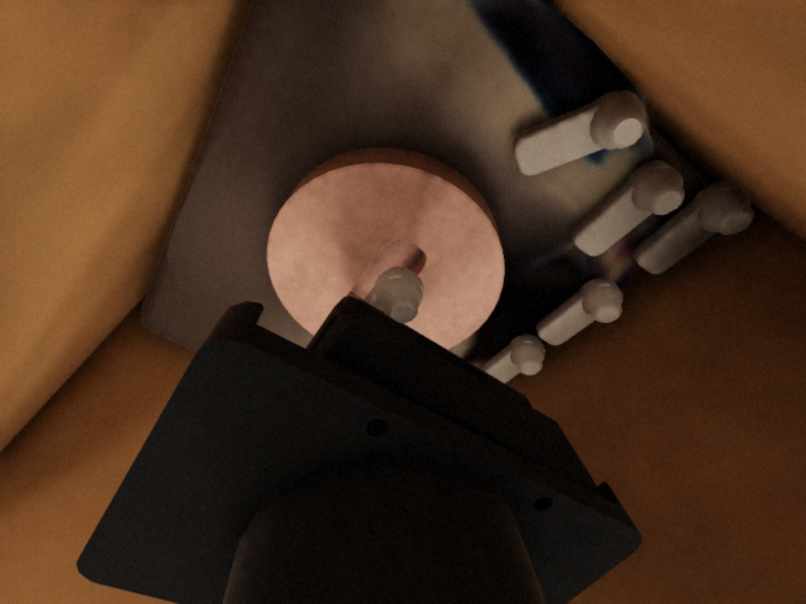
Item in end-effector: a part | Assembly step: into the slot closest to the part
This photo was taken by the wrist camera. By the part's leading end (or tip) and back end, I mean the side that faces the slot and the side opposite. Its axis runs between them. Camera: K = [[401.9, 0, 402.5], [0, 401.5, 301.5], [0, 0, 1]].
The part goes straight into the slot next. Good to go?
Not yet. Swing the part's back end 10° to the left, pivoting on its leading end. Then guide it straight in.
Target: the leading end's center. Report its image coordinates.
[379, 306]
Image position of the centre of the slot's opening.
[384, 280]
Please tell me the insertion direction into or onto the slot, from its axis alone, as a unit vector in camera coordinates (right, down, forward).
[0.07, -0.63, 0.78]
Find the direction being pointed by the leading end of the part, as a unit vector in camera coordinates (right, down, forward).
[-0.11, -0.64, 0.76]
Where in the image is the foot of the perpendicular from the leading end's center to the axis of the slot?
[379, 306]
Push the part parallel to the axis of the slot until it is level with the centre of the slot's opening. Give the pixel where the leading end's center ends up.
[383, 280]
